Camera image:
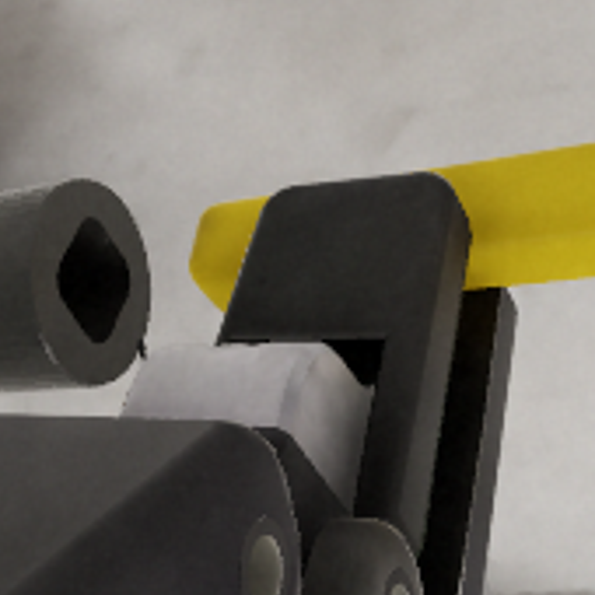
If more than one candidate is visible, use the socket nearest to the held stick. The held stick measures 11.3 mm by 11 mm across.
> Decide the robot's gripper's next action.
Turn the held stick 11.1° clockwise, as seen from its tail end. Then slide it straight in.

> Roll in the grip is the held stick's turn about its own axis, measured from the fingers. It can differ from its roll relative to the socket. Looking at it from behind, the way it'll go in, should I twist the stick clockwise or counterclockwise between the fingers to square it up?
clockwise

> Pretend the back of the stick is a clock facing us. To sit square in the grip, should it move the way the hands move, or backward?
It should move the way the hands move, 6.3°.
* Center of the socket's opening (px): (95, 279)
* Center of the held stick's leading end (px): (206, 261)
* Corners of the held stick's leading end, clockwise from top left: (194, 201), (233, 248), (218, 322), (176, 275)
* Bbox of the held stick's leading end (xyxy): [176, 201, 233, 322]
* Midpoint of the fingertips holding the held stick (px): (388, 242)
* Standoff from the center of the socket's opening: 17 mm
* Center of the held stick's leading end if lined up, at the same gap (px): (207, 265)
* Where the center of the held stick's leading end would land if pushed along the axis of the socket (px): (94, 275)
